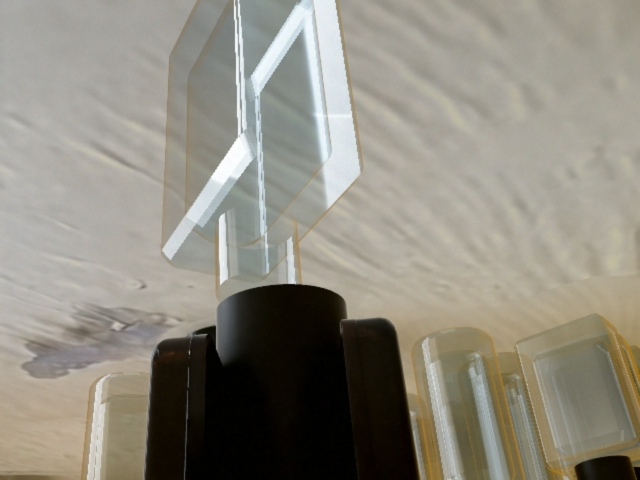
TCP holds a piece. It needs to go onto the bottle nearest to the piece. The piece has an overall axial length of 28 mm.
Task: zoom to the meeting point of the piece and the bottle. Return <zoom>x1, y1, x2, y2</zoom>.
<zoom>150, 190, 430, 470</zoom>
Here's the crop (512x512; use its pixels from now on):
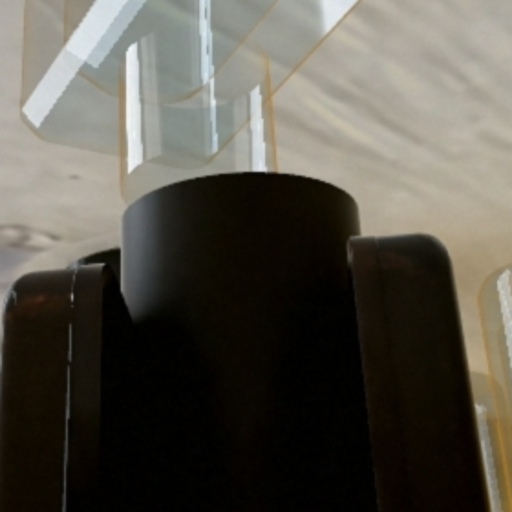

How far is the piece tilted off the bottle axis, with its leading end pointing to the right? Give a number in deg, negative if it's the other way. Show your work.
Leading end at (240, 221)
20 mm back along its center line: (253, 473)
If it were straight, that would be at (255, 467)
The difference has a component of 2.0 px to the left
At about 13.73 px/mm, that's 2.0 / 13.73 = 0.1 mm
Its back end leans asin(0.1 / 20) = 0° that way
=> 0

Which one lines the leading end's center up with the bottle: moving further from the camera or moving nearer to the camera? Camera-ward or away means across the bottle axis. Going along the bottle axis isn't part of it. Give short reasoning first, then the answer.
Leading end at (240, 221), bottle at (199, 188)
Gap along the axis ≈ 1.3 mm
Pushed straight on, it lands at (239, 206)
Its miss has a component of 20.1 px further from the camera
Scale that way ≈ 5.97 px/mm
Offset = 20.1 / 5.97 = 3.4 mm
=> Nearer

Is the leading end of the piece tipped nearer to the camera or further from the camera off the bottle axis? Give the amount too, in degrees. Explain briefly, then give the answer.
Leading end at (240, 221)
20 mm back along its center line: (253, 473)
If it were straight, that would be at (255, 467)
The difference has a component of 7.5 px further from the camera
At about 4.14 px/mm, that's 7.5 / 4.14 = 1.8 mm
Its back end leans asin(1.8 / 20) = 5° that way, so its leading end points nearer to the camera
=> Nearer, 5°
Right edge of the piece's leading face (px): (358, 215)
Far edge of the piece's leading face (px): (241, 263)
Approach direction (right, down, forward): [-0.08, -0.84, 0.54]
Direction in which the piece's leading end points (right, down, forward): [-0.07, -0.88, 0.46]
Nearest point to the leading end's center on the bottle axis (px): (200, 203)
